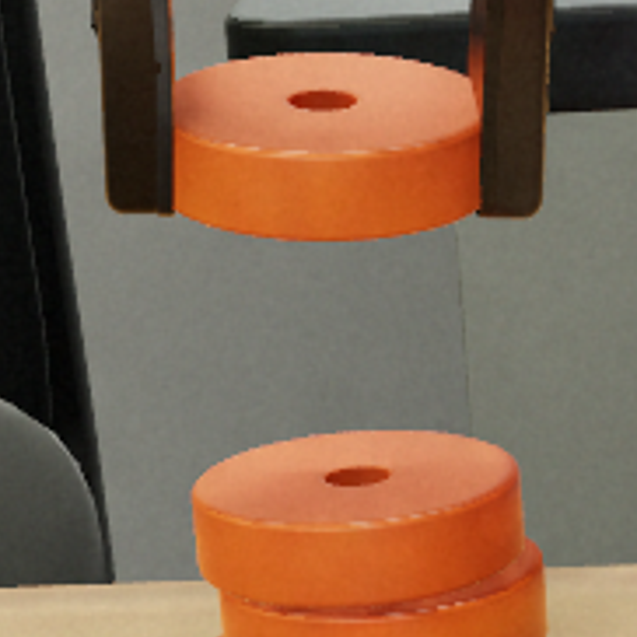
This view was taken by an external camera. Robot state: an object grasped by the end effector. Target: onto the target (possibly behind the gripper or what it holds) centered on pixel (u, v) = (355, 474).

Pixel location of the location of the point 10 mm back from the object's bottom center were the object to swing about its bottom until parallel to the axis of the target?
(319, 99)
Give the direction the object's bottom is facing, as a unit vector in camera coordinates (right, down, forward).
[-0.03, 0.88, 0.47]
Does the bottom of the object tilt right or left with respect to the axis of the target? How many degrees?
4° left
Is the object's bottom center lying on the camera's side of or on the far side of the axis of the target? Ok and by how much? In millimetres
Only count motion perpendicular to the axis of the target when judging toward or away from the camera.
0.4 mm to the far side
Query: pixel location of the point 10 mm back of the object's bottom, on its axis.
(325, 101)
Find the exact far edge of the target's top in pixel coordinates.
(351, 429)
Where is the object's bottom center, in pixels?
(327, 190)
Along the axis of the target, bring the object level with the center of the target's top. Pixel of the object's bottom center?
(351, 474)
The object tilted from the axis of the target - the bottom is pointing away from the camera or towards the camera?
away
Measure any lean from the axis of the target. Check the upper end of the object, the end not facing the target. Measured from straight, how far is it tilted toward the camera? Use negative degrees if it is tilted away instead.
6°
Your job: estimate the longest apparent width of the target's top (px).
332
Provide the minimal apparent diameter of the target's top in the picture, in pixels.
95
